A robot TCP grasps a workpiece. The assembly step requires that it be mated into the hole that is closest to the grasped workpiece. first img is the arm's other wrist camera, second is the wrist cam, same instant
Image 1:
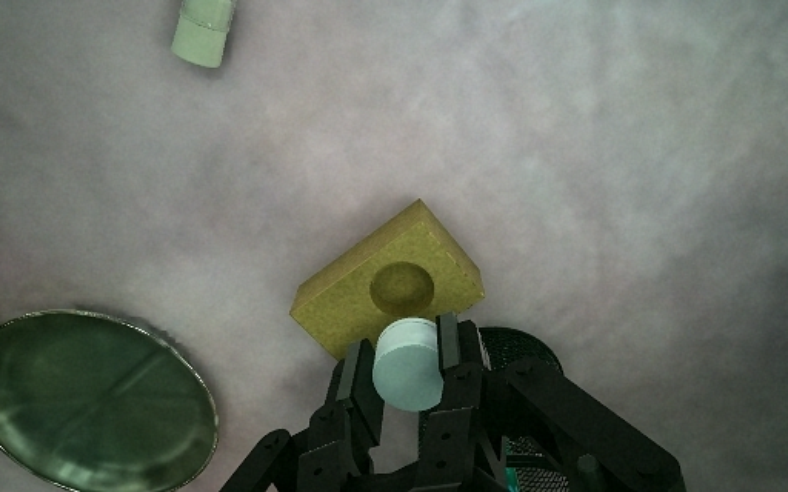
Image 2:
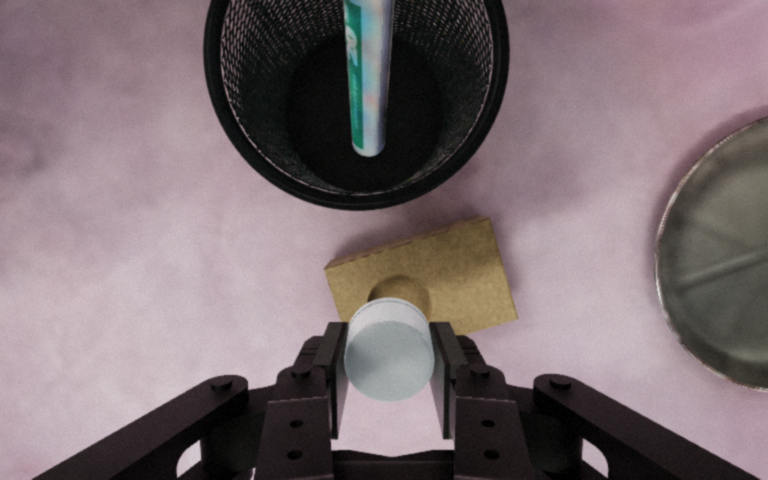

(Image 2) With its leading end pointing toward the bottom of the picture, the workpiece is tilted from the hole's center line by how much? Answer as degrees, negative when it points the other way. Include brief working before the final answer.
Leading end at (388, 336)
10 mm back along its center line: (389, 349)
If it were straight, that would be at (389, 345)
The difference has a component of 4.0 px toward the bottom of the picture
At about 2.88 px/mm, that's 4.0 / 2.88 = 1.4 mm
Its tail end leans asin(1.4 / 10) = 8° that way, so its leading end points toward the top of the picture
Answer: -8
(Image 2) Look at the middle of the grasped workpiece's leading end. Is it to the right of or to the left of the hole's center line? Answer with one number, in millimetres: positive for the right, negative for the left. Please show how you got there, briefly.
Leading end at (388, 336), hole at (399, 306)
Gap along the axis ≈ 47.3 mm
Pushed straight in, it lands at (388, 303)
Its miss has a component of 11.1 px to the left
Scale that way ≈ 2.15 px/mm
Offset = 11.1 / 2.15 = 5.2 mm
Answer: -5.2
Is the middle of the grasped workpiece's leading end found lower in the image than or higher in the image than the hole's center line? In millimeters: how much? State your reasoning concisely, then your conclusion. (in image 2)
Leading end at (388, 336), hole at (399, 306)
Gap along the axis ≈ 47.3 mm
Pushed straight in, it lands at (388, 303)
Its miss has a component of 3.2 px toward the top of the picture
Scale that way ≈ 2.1 px/mm
Offset = 3.2 / 2.1 = 1.5 mm
Answer: Higher, 1.5 mm
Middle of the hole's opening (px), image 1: (402, 290)
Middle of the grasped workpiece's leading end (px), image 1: (414, 351)
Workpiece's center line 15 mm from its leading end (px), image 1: (412, 372)
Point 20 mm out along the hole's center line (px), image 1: (401, 313)
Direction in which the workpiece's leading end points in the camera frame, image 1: [0.07, -0.33, 0.94]
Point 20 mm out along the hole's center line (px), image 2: (400, 318)
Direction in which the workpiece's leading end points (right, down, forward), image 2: [0.01, -0.24, 0.97]
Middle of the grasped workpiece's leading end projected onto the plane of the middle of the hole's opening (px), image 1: (413, 289)
